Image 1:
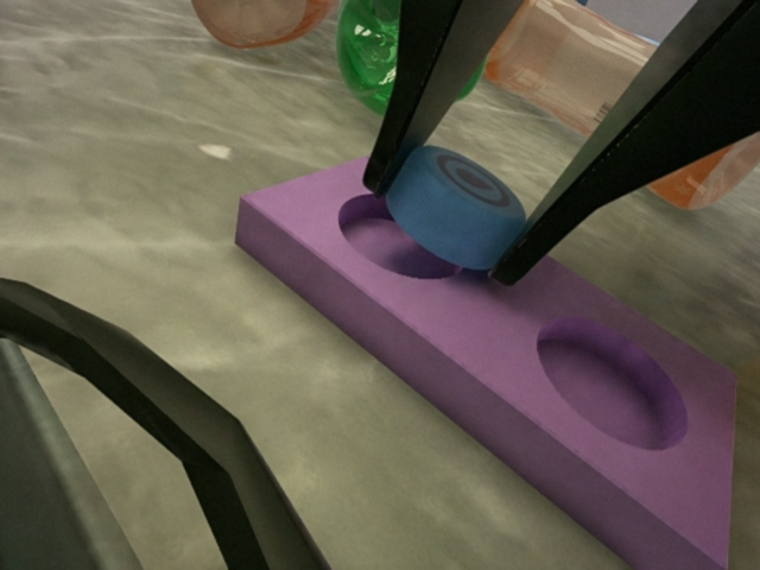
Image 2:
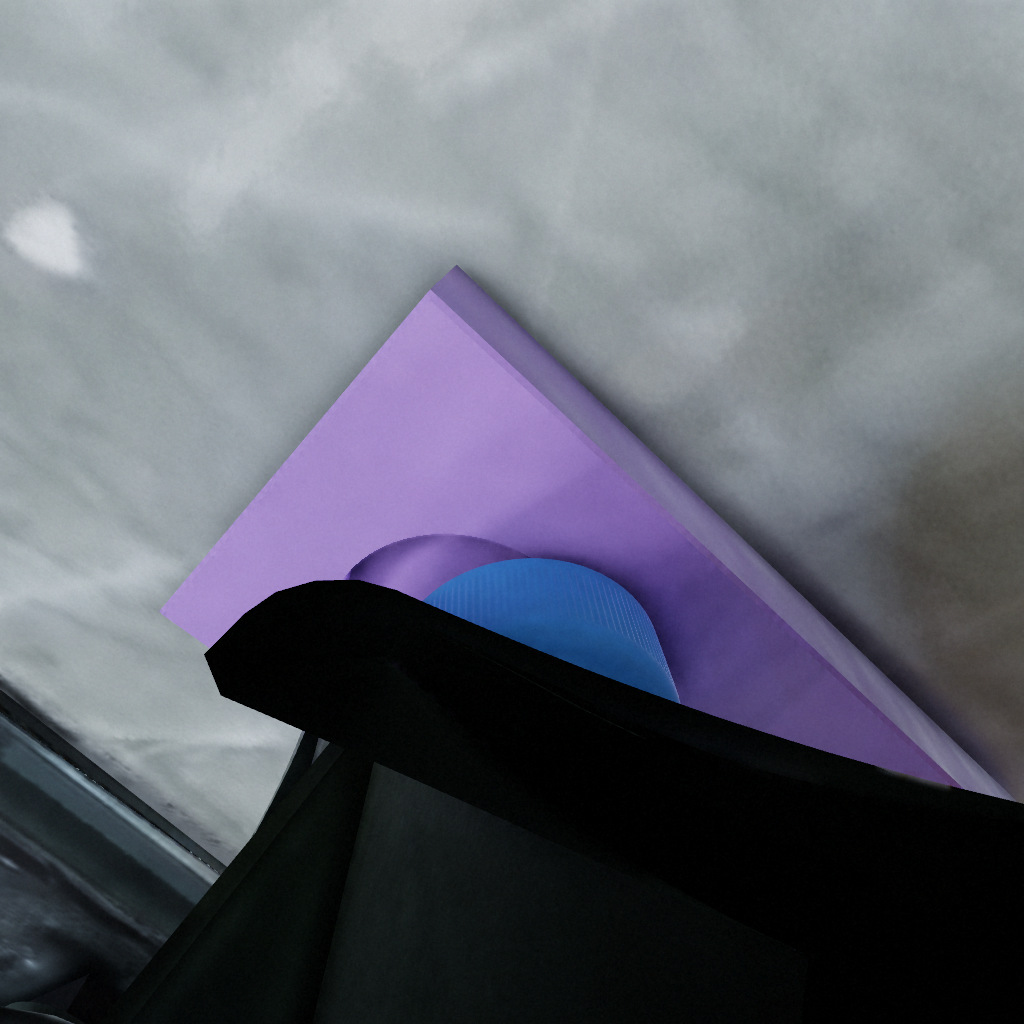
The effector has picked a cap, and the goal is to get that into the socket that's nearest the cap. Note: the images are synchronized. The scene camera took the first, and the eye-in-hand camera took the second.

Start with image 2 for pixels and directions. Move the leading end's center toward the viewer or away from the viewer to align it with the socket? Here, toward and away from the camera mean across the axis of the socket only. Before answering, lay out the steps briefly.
Image 2: leading end at (526, 674), socket at (459, 650)
Image 1: leading end at (443, 225), socket at (404, 232)
Let g be the gap along the axis, d the offset away from image 2's camera, and s the offset to the right in image 2
s ≈ 9.0 mm
In image 2 it looks 0.5 mm out along the axis: 0.65 g + 0.75 d - 0.05 s = 0.5
In image 1 it looks 5.5 mm out along the axis: 0.85 g - 0.52 d + 0.09 s = 5.5
Solving: g = 4.1 mm, d = -2.3 mm
So: away

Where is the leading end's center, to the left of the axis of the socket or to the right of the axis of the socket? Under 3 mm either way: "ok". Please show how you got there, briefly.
Leading end at (526, 674), socket at (459, 650)
Gap along the axis ≈ 4.1 mm
Pushed straight in, it lands at (530, 652)
Its miss has a component of 69.8 px to the right
Scale that way ≈ 7.76 px/mm
Offset = 69.8 / 7.76 = 9.0 mm
So: right

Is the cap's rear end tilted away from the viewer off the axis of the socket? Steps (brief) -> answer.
Leading end at (526, 674)
10 mm back along its center line: (533, 732)
If it were straight, that would be at (517, 734)
The difference has a component of 3.9 px toward the viewer
At about 6.57 px/mm, that's 3.9 / 6.57 = 0.6 mm
Its rear end leans asin(0.6 / 10) = 3° that way, so its leading end points away from the viewer
So: no

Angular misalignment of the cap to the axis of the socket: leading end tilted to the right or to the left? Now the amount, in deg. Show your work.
Leading end at (526, 674)
10 mm back along its center line: (533, 732)
If it were straight, that would be at (517, 734)
The difference has a component of 14.8 px to the right
At about 9.04 px/mm, that's 14.8 / 9.04 = 1.6 mm
Its rear end leans asin(1.6 / 10) = 9° that way, so its leading end points to the left
So: left, 9°
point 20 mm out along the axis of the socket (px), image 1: (432, 163)
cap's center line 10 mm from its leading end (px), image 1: (464, 193)
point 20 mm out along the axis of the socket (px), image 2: (424, 772)
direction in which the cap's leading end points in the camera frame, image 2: [-0.05, -0.45, 0.89]
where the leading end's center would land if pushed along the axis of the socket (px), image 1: (437, 237)
